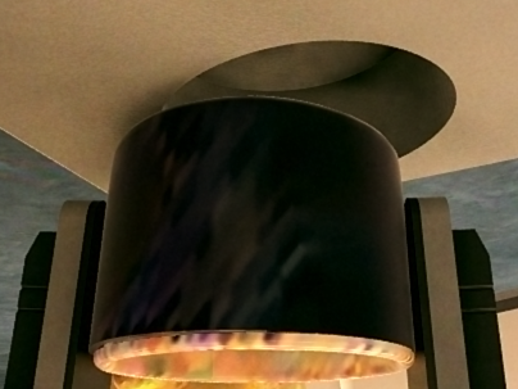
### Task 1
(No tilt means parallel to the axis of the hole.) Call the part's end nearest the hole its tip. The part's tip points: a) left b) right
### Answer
b

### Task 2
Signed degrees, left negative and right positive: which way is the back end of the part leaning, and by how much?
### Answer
-6°

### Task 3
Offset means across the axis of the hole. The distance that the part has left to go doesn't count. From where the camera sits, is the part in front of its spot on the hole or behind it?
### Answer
behind

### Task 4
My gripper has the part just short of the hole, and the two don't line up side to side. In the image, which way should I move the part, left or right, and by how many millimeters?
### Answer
Right, 10.7 mm

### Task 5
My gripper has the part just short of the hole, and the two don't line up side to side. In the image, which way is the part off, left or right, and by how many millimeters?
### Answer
Left, 10.7 mm
